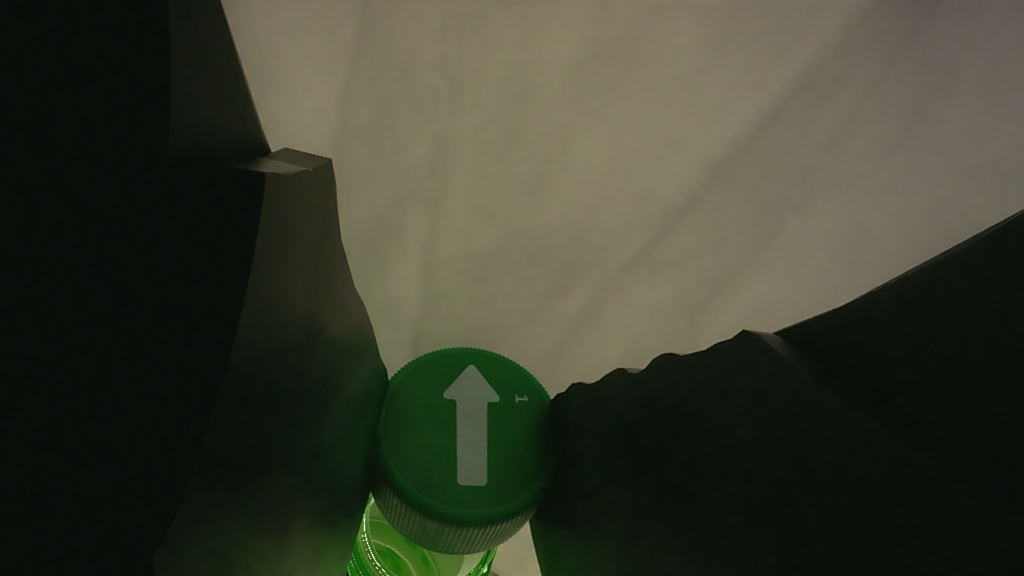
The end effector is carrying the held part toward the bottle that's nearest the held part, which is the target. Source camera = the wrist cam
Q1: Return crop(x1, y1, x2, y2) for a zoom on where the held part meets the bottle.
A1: crop(310, 226, 660, 576)
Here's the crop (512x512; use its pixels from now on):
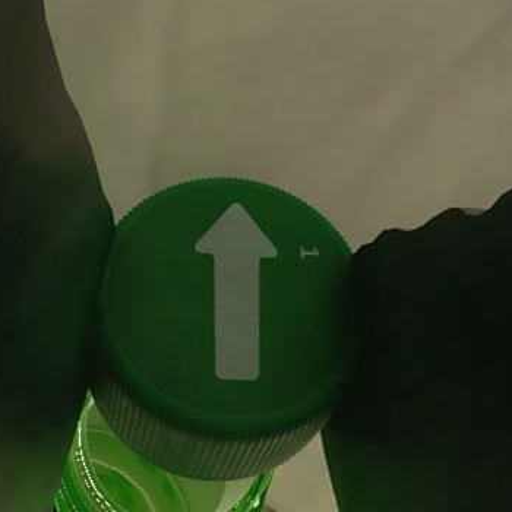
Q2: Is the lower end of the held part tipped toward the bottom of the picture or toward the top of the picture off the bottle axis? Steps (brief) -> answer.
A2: Lower end at [218, 339]
10 mm back along its center line: [232, 297]
If it were straight, that would be at [244, 303]
The difference has a component of 4.2 px toward the top of the picture
At about 8.93 px/mm, that's 4.2 / 8.93 = 0.5 mm
Its top leans asin(0.5 / 10) = 3° that way, so its lower end points toward the bottom of the picture
So: down
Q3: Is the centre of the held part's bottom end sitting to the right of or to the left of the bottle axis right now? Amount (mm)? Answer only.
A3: right, 1.5 mm
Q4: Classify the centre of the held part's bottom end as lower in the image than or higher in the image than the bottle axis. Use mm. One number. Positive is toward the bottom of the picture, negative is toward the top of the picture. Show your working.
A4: Lower end at [218, 339], bottle at [181, 419]
Gap along the axis ≈ 9.0 mm
Pushed straight on, it lands at [198, 367]
Its miss has a component of 54.2 px toward the top of the picture
Scale that way ≈ 8.56 px/mm
Offset = 54.2 / 8.56 = 6.3 mm
So: -6.3
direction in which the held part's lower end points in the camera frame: [-0.23, 0.69, 0.68]
